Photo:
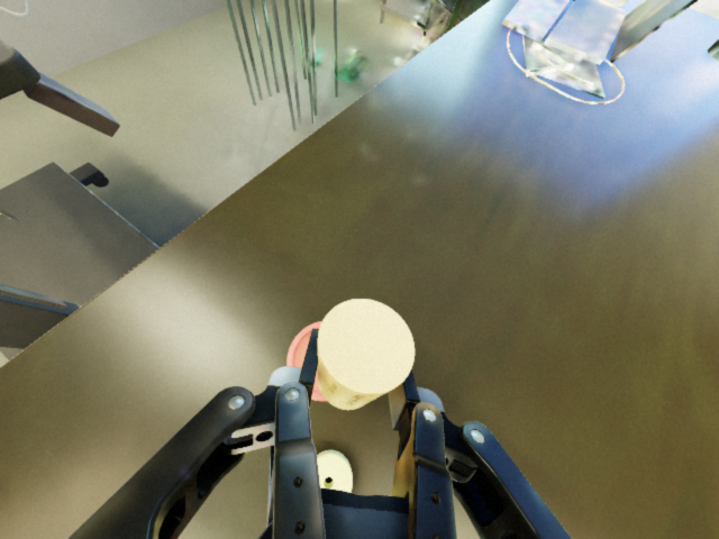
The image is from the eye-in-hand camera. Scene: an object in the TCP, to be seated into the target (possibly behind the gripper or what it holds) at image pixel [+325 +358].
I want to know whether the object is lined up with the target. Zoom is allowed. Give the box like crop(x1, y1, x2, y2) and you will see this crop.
crop(250, 280, 440, 470)
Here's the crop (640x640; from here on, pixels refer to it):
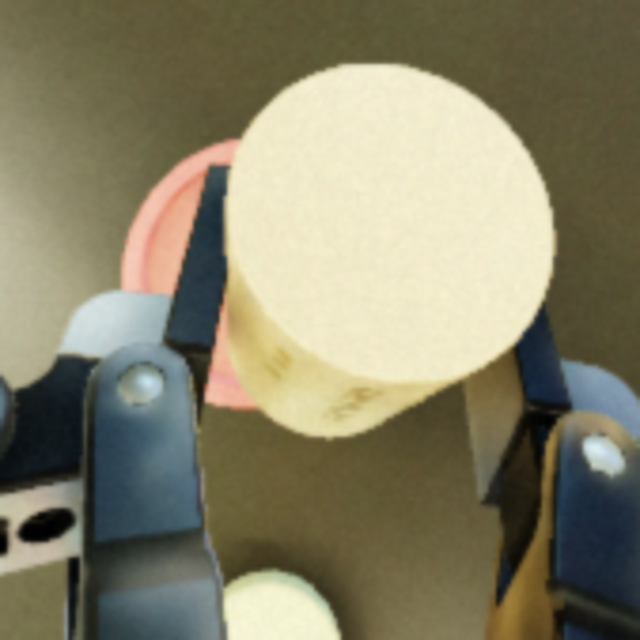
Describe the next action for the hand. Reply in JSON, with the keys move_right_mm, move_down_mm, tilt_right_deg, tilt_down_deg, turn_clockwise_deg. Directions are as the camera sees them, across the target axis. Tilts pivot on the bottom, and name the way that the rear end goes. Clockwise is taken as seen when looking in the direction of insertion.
{"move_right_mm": -15.0, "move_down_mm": -11.3, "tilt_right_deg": -7, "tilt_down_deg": 18, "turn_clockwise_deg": 0}
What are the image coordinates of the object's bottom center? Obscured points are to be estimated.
(327, 323)
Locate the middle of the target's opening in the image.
(252, 264)
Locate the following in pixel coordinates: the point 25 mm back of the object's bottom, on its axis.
(355, 273)
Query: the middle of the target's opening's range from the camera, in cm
18.6 cm
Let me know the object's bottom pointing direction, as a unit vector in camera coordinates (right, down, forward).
[-0.22, 0.64, 0.73]
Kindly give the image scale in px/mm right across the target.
4.7
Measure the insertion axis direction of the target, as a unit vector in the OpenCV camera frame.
[-0.10, 0.39, 0.91]
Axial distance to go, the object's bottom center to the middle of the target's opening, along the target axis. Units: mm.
Can't tell exactly when looking along the axis: roughly 15 to 35 mm. A look from the side would settle it.
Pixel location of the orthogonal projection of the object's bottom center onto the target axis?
(249, 258)
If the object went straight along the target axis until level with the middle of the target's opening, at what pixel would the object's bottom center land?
(322, 322)
